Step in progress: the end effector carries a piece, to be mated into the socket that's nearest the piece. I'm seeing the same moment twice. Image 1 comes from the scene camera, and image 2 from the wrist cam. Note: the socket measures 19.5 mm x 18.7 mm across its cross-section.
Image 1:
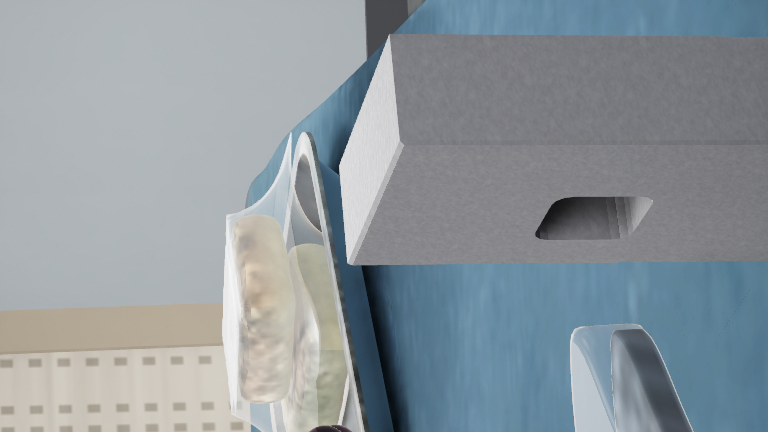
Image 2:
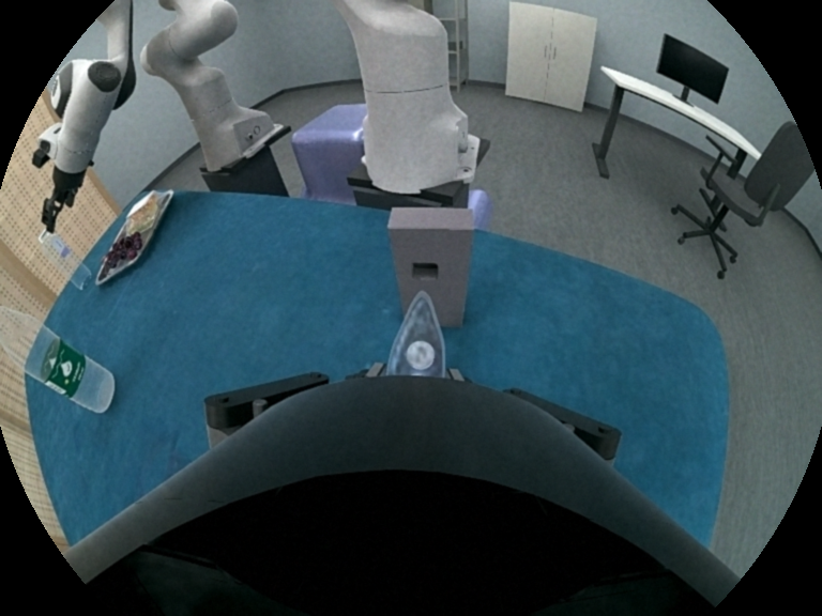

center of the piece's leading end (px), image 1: (605, 323)
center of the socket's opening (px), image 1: (593, 218)
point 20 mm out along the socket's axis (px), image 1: (606, 321)
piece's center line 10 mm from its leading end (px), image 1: (616, 376)
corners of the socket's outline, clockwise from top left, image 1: (556, 196), (657, 196), (628, 239), (530, 240)
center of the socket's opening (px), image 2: (424, 271)
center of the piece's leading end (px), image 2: (422, 294)
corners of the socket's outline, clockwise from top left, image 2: (410, 262), (438, 263), (438, 280), (412, 279)
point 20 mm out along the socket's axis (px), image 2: (422, 294)
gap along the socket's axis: 20.4 mm
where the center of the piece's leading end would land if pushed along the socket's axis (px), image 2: (424, 271)
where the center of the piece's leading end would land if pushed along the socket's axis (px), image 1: (591, 218)
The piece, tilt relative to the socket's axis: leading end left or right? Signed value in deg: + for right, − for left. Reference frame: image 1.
-5
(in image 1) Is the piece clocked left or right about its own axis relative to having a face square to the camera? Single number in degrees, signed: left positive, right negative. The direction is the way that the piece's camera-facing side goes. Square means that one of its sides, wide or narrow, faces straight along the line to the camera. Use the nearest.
-25
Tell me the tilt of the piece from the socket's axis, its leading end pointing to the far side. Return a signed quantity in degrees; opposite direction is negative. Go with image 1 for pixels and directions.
-1
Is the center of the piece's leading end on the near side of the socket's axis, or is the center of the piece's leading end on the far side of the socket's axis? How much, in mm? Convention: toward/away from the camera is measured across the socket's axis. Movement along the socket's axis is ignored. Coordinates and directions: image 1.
0.1 mm to the near side
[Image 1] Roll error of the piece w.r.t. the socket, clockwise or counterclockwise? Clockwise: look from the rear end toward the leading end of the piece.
clockwise
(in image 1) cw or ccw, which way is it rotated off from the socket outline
cw
